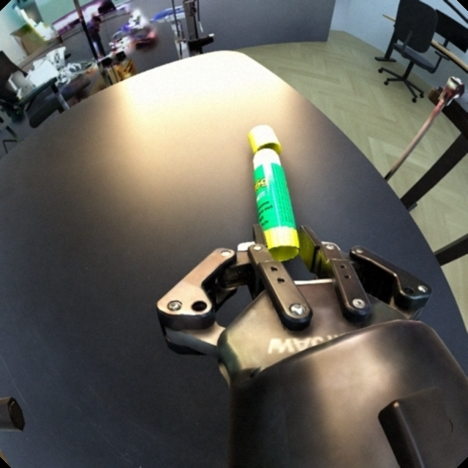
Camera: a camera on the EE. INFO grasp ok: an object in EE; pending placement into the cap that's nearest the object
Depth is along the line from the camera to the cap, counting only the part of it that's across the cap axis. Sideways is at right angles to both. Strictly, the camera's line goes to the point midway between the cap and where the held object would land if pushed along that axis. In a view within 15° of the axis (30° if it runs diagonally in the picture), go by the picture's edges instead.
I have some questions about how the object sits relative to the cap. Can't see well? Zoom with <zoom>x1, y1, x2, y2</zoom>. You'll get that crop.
<zoom>200, 100, 330, 230</zoom>
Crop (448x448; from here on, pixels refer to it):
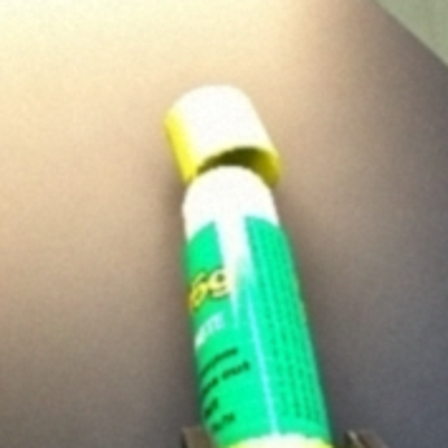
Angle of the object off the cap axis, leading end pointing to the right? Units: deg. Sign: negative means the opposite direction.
7
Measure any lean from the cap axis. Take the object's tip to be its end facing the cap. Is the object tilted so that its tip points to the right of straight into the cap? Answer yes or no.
yes
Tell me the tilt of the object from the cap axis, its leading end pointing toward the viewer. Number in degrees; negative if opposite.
-9
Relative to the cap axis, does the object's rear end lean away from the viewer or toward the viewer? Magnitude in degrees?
toward, 9°
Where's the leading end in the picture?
[226, 196]
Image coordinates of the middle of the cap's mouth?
[234, 179]
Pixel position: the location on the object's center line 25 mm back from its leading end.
[236, 253]
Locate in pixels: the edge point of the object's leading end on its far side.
[236, 223]
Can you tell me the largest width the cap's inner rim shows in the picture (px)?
89 px
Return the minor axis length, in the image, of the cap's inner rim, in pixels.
57 px
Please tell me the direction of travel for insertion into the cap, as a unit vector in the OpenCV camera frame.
[-0.20, -0.90, 0.38]
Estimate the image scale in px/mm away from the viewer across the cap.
2.1
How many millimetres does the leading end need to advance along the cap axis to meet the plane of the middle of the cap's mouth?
5.6 mm
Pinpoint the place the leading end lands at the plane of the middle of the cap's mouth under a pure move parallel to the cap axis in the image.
[220, 183]
